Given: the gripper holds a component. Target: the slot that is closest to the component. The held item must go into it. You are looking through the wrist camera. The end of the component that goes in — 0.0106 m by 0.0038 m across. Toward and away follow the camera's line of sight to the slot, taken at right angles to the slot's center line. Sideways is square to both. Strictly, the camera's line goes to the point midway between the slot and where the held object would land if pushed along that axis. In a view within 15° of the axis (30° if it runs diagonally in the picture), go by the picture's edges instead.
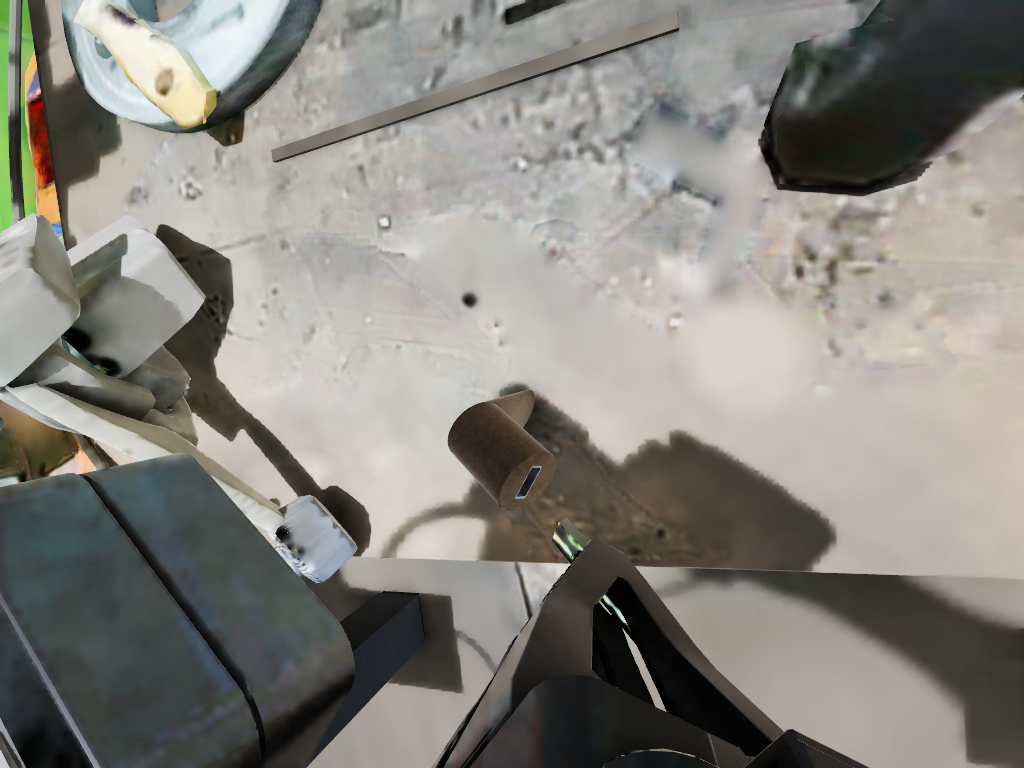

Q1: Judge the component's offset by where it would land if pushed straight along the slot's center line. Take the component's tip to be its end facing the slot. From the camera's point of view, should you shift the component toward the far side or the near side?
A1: The near side
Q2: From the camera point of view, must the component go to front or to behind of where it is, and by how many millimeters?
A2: To front, 2 mm
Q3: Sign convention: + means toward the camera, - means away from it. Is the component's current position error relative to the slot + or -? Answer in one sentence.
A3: The error is -.
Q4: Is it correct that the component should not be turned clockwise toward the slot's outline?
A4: No
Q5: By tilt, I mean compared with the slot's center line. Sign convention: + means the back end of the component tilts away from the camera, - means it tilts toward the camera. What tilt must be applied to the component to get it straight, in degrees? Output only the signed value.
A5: -6.1
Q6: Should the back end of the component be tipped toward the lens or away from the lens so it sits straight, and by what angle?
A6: Toward the lens, 6.1°
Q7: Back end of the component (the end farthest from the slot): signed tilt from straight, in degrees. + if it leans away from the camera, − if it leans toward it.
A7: 6.1°
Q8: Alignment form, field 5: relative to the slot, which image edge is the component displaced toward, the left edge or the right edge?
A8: Left edge
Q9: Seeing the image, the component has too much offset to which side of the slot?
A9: The left
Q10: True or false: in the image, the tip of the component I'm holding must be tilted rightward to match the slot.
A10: False
